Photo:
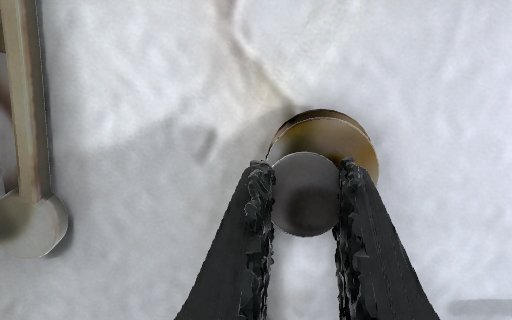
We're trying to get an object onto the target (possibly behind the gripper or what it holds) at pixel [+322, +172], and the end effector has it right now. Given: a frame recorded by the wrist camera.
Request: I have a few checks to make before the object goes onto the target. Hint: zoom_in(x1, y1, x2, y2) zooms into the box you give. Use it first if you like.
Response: zoom_in(140, 50, 410, 320)
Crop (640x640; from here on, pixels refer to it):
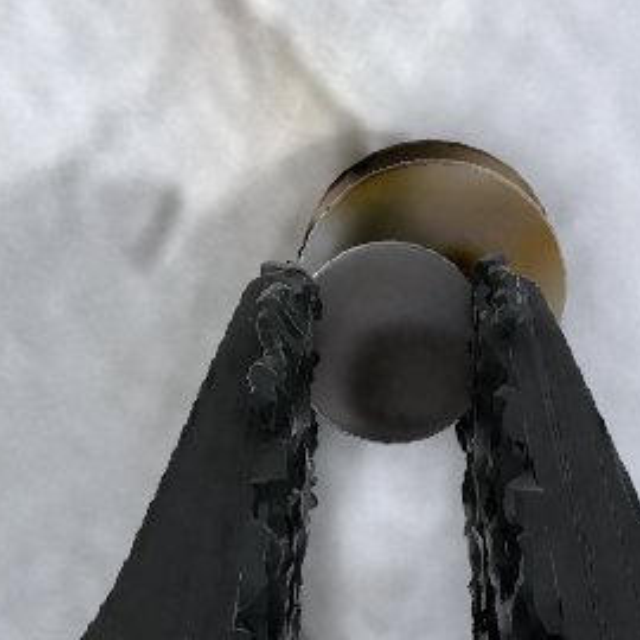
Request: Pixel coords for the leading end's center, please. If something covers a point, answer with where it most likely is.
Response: [388, 338]
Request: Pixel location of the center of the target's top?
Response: [431, 291]
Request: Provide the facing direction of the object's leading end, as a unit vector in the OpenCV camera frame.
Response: [0.08, -0.08, 0.99]
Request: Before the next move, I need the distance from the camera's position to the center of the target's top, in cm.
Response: 10.8 cm
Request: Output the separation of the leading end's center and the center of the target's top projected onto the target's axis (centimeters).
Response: 0.36 cm
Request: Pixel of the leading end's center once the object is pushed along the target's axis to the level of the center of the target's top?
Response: [388, 323]
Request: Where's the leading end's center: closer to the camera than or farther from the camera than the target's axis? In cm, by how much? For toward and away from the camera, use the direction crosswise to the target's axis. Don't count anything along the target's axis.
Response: Farther, 0.27 cm
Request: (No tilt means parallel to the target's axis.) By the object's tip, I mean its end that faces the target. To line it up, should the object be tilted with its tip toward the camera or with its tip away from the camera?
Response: Tilt it 14.3° with its tip toward the camera.
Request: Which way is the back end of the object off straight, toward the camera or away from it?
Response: Toward the camera, by 14.3°.
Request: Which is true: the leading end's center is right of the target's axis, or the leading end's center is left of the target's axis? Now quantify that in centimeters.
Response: Left, 0.40 cm
